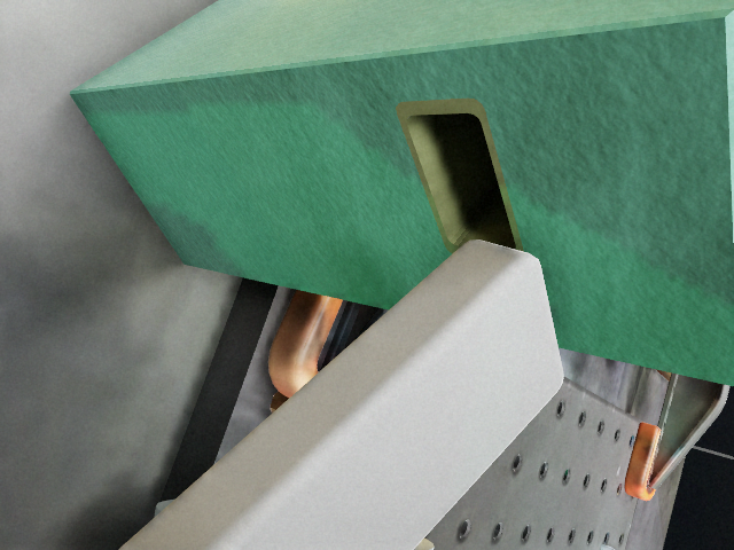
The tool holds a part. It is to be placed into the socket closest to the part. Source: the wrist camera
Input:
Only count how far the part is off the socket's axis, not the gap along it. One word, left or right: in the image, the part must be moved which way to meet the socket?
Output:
left
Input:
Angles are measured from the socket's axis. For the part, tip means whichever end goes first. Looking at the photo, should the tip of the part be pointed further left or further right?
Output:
It should be pointed further left.
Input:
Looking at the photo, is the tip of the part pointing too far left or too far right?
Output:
It's pointing too far right.
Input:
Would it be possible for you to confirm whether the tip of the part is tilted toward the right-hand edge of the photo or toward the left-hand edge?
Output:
It is tilted toward the right-hand edge.
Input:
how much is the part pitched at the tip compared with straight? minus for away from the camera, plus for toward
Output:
+8°
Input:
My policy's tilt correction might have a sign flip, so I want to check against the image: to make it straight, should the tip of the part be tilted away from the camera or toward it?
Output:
The tip should be tilted away from the camera.
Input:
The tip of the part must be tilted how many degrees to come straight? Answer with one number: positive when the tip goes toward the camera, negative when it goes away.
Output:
-8°
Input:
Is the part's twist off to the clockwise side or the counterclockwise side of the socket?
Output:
counterclockwise
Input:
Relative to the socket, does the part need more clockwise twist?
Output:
Yes.
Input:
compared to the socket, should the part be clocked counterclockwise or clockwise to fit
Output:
clockwise
